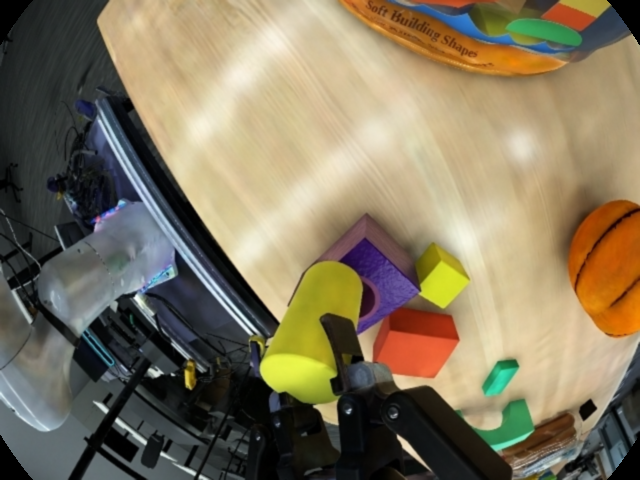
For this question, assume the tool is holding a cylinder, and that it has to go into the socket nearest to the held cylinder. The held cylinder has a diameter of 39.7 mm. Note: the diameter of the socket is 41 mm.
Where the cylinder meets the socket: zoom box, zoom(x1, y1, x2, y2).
zoom(190, 170, 470, 450)
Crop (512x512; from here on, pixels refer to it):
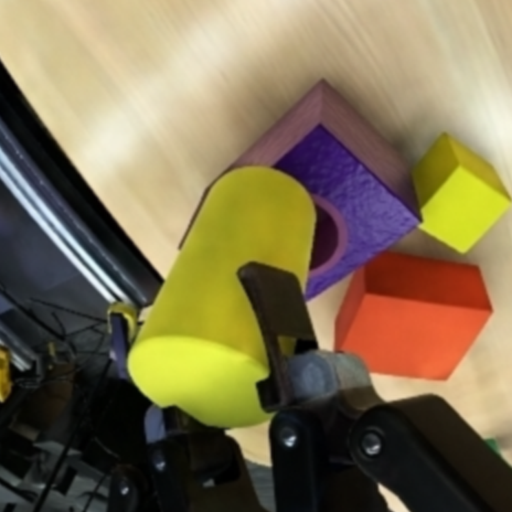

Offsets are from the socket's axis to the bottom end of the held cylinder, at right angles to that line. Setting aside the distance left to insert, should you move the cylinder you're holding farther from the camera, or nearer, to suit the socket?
Farther

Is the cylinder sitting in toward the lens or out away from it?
in

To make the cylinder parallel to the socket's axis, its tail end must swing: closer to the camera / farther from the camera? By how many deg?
Closer, 1 degree

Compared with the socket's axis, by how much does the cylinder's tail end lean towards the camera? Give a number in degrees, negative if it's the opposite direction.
-1

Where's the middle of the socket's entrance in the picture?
(290, 237)

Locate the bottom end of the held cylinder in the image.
(261, 212)

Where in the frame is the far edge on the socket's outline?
(282, 272)

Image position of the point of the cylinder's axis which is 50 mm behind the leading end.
(228, 314)

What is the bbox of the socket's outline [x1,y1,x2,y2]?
[243, 197, 338, 273]

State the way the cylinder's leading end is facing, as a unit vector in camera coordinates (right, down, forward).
[0.22, -0.43, 0.88]

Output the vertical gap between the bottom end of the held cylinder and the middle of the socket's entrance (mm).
21.0 mm

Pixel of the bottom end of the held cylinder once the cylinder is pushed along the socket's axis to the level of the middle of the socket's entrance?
(268, 182)

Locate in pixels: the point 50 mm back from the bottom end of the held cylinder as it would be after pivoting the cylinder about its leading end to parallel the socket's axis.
(234, 313)

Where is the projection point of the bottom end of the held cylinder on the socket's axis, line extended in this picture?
(285, 269)
